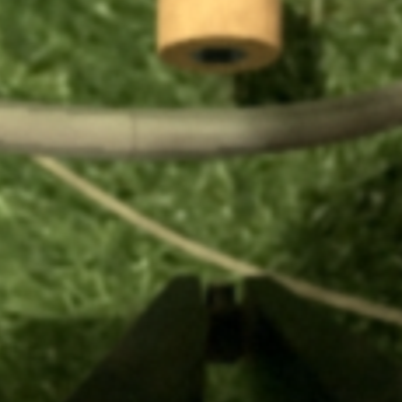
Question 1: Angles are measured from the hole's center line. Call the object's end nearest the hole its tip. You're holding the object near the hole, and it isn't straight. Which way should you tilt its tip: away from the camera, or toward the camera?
away

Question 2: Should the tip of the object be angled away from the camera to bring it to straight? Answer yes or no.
yes

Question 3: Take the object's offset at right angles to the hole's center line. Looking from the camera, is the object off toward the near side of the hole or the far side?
Far side
